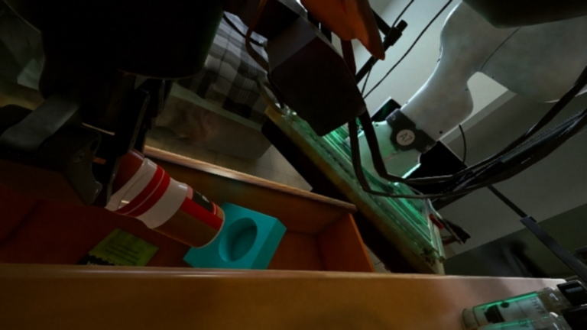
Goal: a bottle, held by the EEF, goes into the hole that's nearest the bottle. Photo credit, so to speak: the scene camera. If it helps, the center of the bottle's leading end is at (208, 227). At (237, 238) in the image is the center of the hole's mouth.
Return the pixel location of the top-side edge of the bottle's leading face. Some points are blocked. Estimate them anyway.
(221, 209)

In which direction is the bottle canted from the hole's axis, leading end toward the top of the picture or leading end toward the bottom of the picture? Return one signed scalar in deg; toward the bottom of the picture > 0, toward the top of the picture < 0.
-3

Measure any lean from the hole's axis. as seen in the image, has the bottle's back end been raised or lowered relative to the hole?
it's been lowered.

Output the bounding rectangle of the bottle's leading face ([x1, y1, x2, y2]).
[192, 208, 225, 247]

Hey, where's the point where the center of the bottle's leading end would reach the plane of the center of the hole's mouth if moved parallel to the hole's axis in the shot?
(222, 236)

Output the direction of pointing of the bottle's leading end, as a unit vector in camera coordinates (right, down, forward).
[0.42, 0.61, 0.67]

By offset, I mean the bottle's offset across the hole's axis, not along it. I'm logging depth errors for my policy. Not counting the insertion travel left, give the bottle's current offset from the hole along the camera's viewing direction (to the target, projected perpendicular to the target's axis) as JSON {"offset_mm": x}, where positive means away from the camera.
{"offset_mm": 27}

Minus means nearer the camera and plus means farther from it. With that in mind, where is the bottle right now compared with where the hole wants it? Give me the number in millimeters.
+27 mm

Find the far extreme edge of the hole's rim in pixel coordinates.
(225, 230)

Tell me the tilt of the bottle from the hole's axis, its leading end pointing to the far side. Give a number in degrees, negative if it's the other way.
1

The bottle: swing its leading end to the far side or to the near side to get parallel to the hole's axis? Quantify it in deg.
1° to the near side

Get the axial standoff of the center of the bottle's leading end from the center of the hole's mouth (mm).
27

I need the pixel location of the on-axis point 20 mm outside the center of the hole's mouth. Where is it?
(228, 231)

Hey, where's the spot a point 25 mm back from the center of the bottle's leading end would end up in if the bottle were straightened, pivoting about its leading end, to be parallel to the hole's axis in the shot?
(194, 217)

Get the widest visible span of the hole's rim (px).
50

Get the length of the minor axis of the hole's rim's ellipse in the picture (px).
31
